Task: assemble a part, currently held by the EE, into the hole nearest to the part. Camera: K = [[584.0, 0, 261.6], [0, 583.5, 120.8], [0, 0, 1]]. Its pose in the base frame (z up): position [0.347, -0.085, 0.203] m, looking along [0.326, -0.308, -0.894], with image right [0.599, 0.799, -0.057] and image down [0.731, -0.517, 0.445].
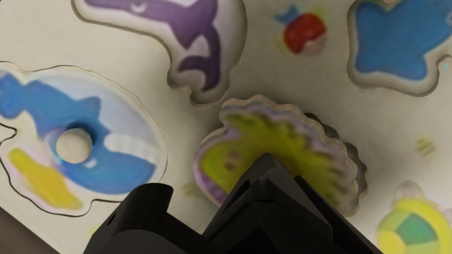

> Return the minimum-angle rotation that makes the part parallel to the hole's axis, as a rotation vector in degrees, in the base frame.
[-14, -4, 0]
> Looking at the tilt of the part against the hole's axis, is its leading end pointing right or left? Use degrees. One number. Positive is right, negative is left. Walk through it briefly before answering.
Leading end at x=273, y=165
10 mm back along its center line: x=268, y=184
If it were straight, that would be at x=272, y=180
The difference has a component of 4.4 px left
At about 2.94 px/mm, that's 4.4 / 2.94 = 1.5 mm
Its rear end leans asin(1.5 / 10) = 9° that way, so its leading end points right
So: +9
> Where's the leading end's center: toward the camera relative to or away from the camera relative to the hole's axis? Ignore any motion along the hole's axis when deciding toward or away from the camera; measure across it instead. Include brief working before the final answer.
Leading end at x=273, y=165, hole at x=291, y=175
Gap along the axis ≈ 19.2 mm
Pushed straight in, it lands at x=275, y=139
Its miss has a component of 35.0 px toward the camera
Scale that way ≈ 2.22 px/mm
Offset = 35.0 / 2.22 = 15.8 mm
So: Toward
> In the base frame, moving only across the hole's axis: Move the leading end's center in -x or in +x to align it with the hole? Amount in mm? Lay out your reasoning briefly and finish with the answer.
Move right ≈ 6.8 mm, along [0.62, 0.79, 0.00]
Move away from the camera ≈ 15.8 mm, along [0.79, -0.62, 0.00]
x: 6.8 × 0.62 + 15.8 × 0.79 = 16.7 mm
So: +x, 16.7 mm
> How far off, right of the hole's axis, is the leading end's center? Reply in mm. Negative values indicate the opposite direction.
-6.8
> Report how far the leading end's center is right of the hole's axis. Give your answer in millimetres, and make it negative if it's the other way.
-6.8
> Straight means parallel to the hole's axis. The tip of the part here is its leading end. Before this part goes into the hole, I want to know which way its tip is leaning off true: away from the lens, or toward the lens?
Toward the lens
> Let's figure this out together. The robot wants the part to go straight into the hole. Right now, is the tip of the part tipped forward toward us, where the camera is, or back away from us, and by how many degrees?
Forward toward us, 12 degrees.
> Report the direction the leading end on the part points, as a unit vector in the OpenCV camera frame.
[0.21, -0.61, 0.77]
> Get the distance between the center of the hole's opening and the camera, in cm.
23.2 cm
